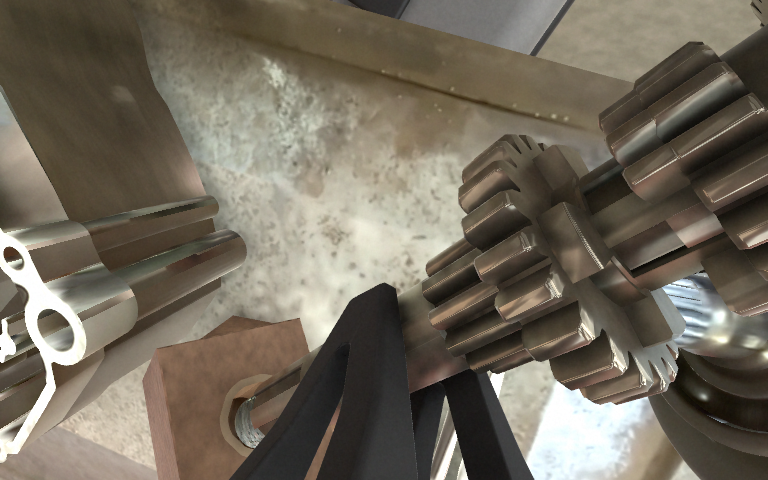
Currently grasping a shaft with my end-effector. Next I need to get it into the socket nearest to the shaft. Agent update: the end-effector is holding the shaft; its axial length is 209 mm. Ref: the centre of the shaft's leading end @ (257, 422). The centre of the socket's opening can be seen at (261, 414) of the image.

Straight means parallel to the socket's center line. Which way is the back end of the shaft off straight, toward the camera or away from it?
Away from the camera, by 11.0°.

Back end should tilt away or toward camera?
toward

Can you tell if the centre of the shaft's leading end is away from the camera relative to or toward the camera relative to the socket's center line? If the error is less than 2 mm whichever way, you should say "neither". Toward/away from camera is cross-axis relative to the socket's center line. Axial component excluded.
Toward

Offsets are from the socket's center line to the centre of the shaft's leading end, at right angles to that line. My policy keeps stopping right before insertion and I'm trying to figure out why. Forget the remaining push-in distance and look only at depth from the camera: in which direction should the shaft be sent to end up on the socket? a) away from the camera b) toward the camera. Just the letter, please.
a
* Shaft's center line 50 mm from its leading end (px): (340, 378)
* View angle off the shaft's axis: 28.1 degrees
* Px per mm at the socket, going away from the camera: 2.9
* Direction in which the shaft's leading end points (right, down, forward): [-0.63, 0.49, 0.61]
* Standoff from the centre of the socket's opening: 2.2 mm
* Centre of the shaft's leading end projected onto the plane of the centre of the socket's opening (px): (255, 423)
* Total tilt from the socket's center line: 11.0 degrees
